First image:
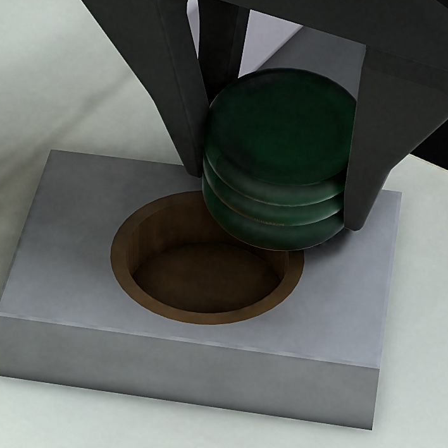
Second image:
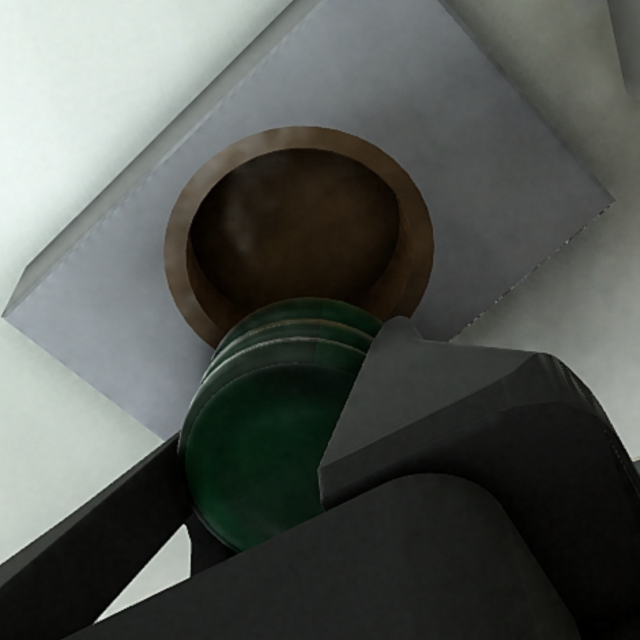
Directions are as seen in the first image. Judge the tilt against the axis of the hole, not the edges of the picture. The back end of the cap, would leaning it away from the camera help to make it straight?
Yes

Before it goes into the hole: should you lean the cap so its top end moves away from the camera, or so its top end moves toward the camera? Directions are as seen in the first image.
away

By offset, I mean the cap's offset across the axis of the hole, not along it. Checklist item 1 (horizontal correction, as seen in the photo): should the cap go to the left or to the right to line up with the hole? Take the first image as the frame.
Left

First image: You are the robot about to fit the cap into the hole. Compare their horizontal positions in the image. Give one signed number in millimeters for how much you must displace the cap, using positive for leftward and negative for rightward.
+15.3 mm

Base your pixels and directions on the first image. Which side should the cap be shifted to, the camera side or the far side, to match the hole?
The camera side, 14.6 mm.

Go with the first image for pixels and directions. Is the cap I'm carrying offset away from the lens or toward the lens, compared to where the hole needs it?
It's offset away from the lens.

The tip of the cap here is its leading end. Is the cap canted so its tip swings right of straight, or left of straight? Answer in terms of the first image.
Left

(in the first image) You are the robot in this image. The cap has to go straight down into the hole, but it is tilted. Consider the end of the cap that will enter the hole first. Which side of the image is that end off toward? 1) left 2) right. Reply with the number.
1

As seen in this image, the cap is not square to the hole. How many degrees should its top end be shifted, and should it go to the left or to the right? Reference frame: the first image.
2 degrees, to the left
